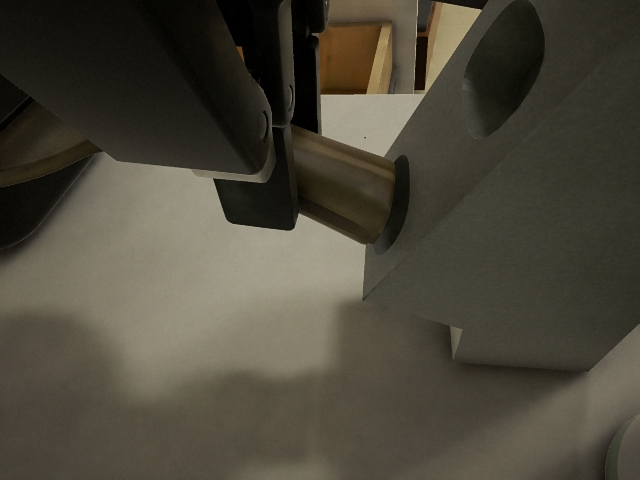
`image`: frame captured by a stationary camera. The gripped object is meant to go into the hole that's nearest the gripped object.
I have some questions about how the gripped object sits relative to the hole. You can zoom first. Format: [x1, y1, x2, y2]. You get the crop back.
[250, 60, 460, 270]
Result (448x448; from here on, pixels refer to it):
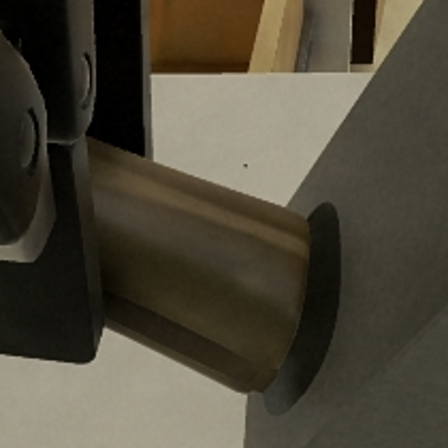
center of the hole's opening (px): (299, 307)
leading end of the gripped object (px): (281, 306)
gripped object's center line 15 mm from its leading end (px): (195, 270)
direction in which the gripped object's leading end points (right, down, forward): [0.92, 0.35, 0.18]
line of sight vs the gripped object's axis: 74°
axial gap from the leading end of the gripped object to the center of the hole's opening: 0.0043 m
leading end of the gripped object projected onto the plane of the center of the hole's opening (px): (305, 314)
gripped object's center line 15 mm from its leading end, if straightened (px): (194, 276)

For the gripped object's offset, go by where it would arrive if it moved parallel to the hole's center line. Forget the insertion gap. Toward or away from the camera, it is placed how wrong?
Too much toward the camera

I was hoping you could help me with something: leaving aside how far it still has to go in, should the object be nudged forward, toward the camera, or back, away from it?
back

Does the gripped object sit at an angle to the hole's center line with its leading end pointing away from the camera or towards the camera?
towards

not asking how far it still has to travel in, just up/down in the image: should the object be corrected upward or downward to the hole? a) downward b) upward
b

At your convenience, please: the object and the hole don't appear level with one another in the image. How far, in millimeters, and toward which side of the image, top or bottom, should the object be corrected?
Toward the top, 0.8 mm

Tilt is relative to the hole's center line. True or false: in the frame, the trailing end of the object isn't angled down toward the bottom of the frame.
True
